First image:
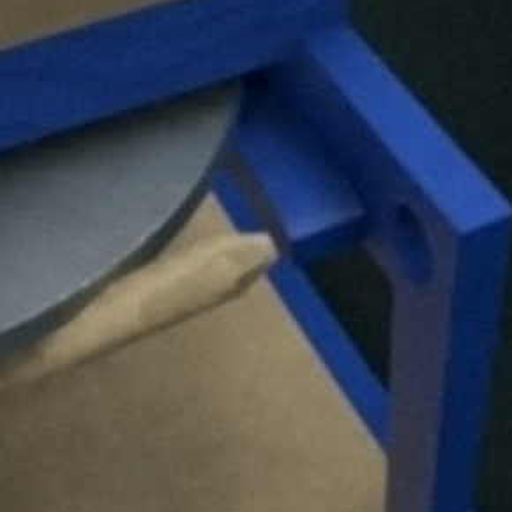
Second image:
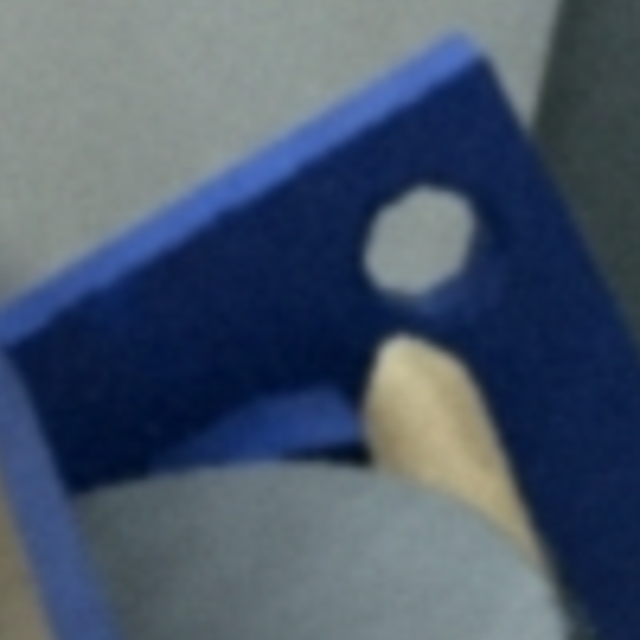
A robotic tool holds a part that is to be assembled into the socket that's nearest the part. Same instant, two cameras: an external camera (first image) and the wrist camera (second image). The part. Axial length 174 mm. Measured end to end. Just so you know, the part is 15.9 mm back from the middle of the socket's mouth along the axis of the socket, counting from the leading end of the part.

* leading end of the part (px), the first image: (273, 245)
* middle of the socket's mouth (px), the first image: (409, 241)
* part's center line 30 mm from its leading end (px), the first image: (58, 340)
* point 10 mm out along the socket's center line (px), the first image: (339, 269)
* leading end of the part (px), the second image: (402, 355)
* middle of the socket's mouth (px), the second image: (432, 255)
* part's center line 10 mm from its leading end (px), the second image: (433, 441)
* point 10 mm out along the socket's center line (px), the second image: (465, 296)
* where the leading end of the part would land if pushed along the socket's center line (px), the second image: (352, 286)
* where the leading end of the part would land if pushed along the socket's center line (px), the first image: (384, 203)
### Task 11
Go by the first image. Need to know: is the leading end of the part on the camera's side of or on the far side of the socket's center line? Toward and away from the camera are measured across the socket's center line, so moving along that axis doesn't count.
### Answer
far side
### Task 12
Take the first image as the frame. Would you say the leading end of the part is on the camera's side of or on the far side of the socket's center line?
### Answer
far side
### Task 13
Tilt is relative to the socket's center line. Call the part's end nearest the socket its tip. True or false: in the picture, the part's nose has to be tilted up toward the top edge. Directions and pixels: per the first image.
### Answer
False
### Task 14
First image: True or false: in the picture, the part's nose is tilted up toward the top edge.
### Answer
True
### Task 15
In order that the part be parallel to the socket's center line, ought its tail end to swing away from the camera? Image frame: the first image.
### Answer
no
